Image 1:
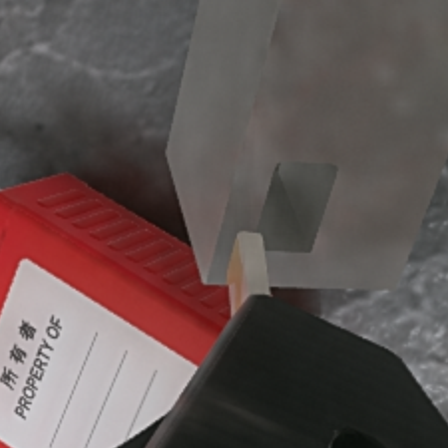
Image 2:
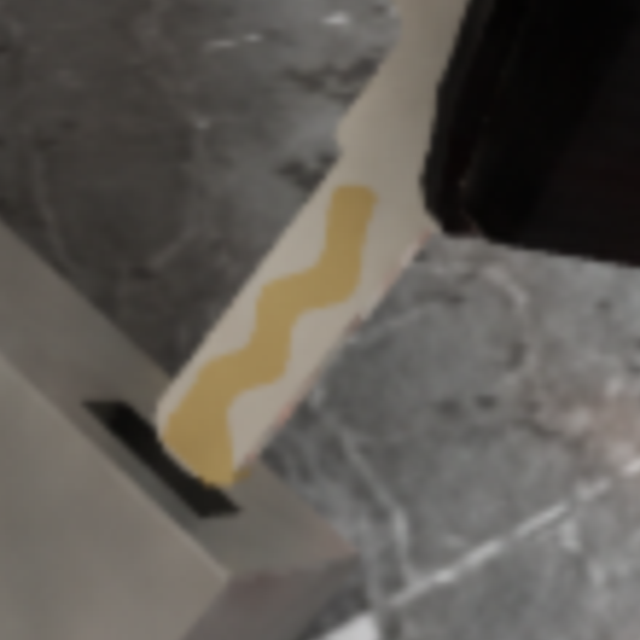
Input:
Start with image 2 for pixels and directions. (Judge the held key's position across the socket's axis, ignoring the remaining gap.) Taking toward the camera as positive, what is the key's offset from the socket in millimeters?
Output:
6 mm

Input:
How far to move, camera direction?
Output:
6 mm away from the camera.

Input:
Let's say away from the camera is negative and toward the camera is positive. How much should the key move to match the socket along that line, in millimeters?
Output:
-6 mm

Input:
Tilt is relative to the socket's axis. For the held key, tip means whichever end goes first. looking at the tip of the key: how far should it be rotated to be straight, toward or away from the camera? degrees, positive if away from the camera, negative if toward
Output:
-8°

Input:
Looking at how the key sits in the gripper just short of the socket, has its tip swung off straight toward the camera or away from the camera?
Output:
Its tip has swung 8° away from the camera.

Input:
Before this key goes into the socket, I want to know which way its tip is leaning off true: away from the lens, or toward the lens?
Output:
Away from the lens

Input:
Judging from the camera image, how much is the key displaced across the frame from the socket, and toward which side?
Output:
2 mm toward the right

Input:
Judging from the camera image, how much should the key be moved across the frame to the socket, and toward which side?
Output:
2 mm toward the left

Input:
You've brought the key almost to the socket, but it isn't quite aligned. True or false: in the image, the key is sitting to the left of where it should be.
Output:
False
